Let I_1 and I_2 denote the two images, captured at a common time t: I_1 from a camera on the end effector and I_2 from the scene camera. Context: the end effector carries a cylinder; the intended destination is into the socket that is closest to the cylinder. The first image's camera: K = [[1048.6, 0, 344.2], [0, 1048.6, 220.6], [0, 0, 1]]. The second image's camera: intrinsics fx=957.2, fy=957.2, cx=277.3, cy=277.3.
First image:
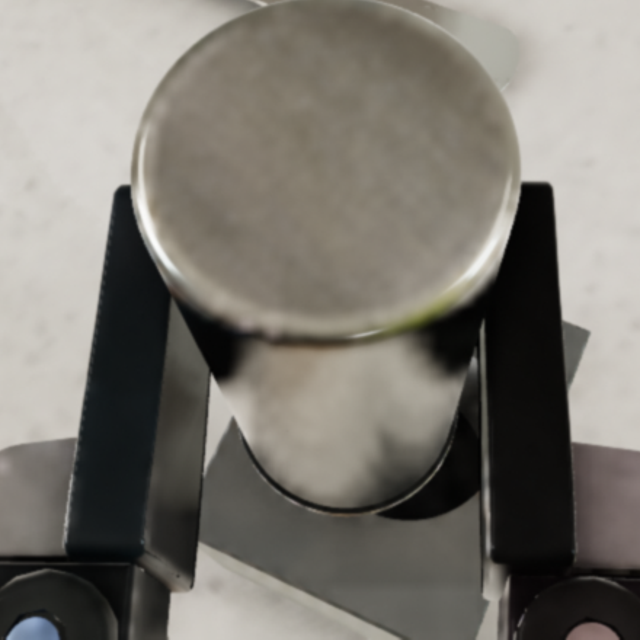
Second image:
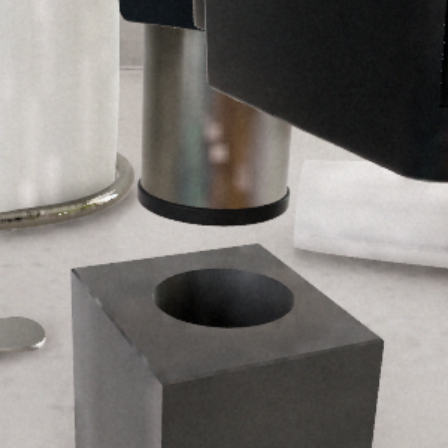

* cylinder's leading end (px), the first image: [347, 404]
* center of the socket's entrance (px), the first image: [407, 421]
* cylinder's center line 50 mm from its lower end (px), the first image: [336, 289]
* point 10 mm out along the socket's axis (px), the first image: [408, 407]
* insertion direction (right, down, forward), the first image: [0.04, 0.41, 0.91]
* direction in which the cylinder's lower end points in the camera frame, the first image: [0.02, 0.41, 0.91]
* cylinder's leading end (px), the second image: [213, 200]
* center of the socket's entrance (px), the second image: [224, 296]
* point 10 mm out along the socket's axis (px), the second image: [225, 257]
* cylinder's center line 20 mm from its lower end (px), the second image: [218, 109]
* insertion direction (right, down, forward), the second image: [-0.06, 0.92, 0.40]
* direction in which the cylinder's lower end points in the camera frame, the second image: [-0.07, 0.92, 0.39]
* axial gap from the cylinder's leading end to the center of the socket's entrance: 27.1 mm
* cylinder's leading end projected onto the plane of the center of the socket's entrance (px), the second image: [209, 313]
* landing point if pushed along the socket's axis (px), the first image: [352, 444]

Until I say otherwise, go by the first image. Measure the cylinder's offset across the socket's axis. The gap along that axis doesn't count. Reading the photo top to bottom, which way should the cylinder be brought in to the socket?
Toward the top

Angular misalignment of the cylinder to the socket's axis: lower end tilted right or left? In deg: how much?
left, 1°

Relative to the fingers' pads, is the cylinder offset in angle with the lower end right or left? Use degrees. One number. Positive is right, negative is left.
-3

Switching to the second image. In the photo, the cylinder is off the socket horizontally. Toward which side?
The left side

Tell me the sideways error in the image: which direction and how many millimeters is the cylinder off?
Left, 3.2 mm

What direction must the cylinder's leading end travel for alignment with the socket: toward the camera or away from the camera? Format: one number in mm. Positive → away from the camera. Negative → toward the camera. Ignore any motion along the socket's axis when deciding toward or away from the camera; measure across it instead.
+9.8

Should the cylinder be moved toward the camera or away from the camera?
away from the camera
